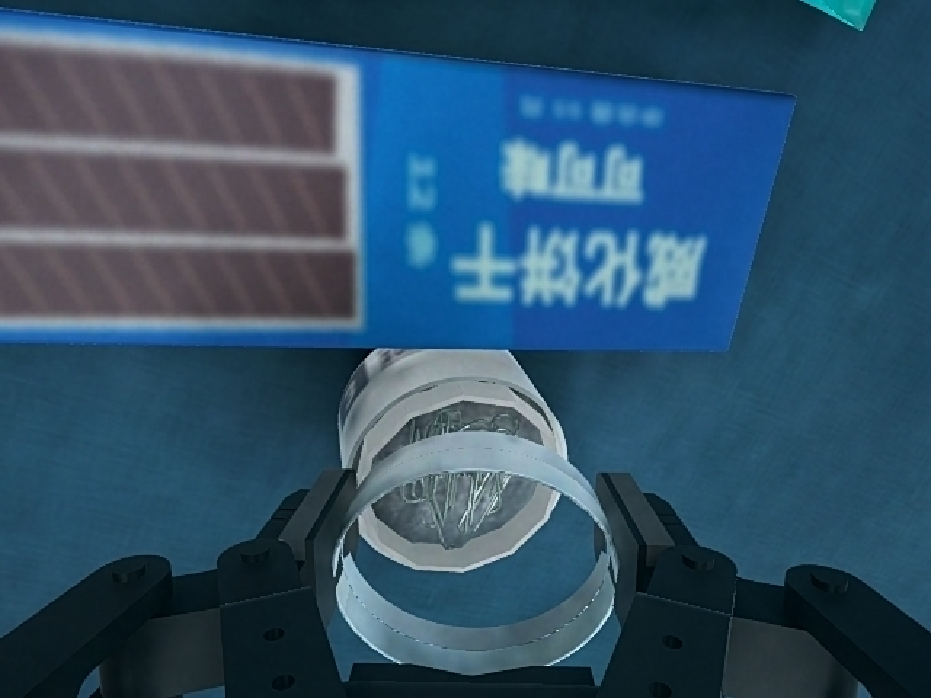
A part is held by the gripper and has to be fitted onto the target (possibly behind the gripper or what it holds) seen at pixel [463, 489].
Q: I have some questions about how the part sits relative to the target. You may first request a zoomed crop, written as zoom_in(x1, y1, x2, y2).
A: zoom_in(320, 270, 720, 670)
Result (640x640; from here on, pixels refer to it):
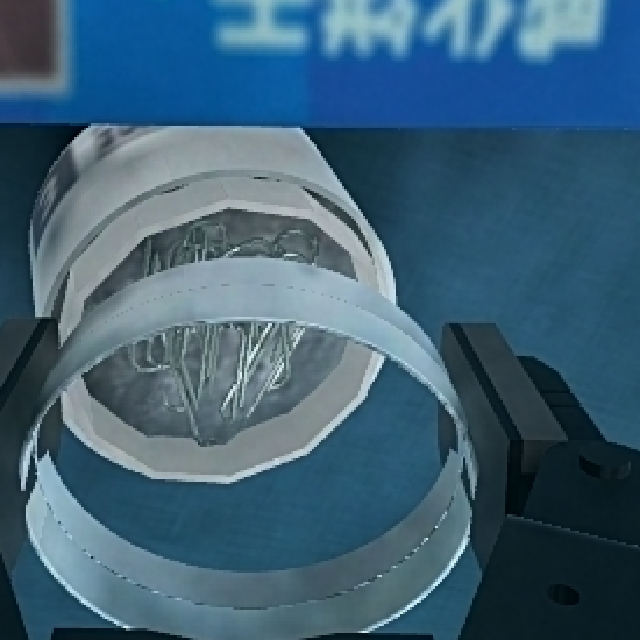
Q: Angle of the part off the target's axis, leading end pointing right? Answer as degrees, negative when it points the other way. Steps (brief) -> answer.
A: Leading end at [247, 428]
10 mm back along its center line: [247, 483]
If it were straight, that would be at [265, 478]
The difference has a component of 18.4 px left
At about 7.74 px/mm, that's 18.4 / 7.74 = 2.4 mm
Its back end leans asin(2.4 / 10) = 14° that way, so its leading end points right
So: +14
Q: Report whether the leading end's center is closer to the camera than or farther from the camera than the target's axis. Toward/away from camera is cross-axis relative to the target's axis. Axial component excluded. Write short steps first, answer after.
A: Leading end at [247, 428], target at [229, 350]
Gap along the axis ≈ 14.8 mm
Pushed straight on, it lands at [225, 365]
Its miss has a component of 13.1 px farther from the camera
Scale that way ≈ 5.39 px/mm
Offset = 13.1 / 5.39 = 2.4 mm
So: Farther
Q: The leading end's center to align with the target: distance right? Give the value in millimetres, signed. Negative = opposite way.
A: +1.4
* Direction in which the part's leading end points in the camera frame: [0.02, -0.45, 0.89]
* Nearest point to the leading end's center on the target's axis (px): [252, 412]
